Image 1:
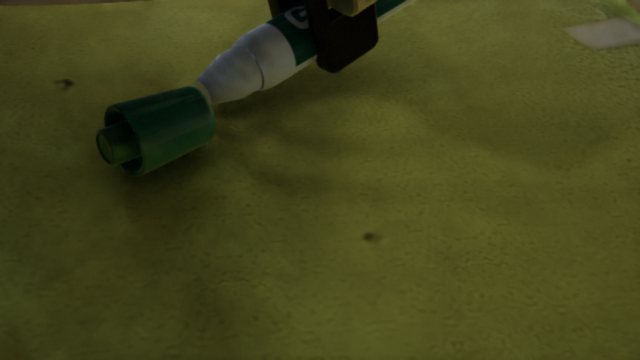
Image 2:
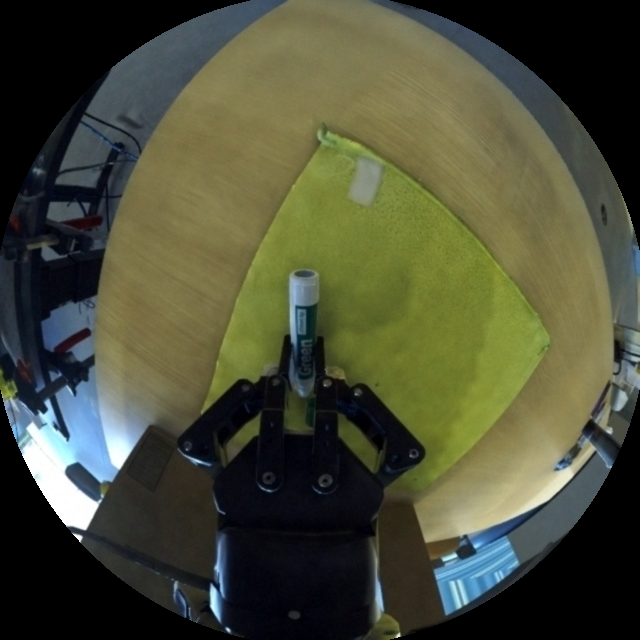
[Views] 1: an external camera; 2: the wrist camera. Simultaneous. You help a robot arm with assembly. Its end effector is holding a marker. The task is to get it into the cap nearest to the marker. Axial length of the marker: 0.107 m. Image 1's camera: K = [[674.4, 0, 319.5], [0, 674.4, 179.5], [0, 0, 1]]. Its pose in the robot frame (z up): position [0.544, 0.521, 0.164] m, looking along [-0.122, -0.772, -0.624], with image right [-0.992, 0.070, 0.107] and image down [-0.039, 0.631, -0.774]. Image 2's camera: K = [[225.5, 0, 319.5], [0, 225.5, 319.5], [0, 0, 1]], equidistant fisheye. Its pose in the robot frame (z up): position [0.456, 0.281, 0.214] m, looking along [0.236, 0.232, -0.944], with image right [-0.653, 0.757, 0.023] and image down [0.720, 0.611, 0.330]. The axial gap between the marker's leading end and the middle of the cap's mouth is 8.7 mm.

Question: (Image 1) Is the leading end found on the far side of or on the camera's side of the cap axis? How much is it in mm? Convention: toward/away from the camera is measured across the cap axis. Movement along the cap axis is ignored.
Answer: 9.0 mm to the far side

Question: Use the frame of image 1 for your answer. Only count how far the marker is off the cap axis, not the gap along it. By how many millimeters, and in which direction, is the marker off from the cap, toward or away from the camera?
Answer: 9.0 mm away from the camera

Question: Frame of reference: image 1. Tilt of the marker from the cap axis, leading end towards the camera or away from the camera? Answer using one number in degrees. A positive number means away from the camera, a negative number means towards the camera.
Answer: +8

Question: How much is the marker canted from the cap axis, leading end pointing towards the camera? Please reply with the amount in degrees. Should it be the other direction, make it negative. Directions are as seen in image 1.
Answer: -8

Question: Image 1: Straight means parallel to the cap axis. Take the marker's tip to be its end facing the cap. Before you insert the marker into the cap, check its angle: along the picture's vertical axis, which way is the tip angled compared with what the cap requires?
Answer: Down

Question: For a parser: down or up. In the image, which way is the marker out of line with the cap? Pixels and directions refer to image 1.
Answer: up
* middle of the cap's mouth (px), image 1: (198, 114)
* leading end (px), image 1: (202, 93)
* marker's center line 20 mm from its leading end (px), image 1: (256, 61)
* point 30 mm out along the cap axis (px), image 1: (282, 83)
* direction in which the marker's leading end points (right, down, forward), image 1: [-0.74, 0.52, -0.43]
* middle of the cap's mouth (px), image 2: (315, 402)
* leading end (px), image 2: (303, 393)
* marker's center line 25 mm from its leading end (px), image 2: (303, 373)
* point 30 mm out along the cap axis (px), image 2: (316, 374)
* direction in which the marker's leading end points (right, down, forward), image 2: [-0.04, 0.85, 0.53]
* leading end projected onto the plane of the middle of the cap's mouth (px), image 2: (303, 401)
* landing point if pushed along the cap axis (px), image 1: (177, 101)
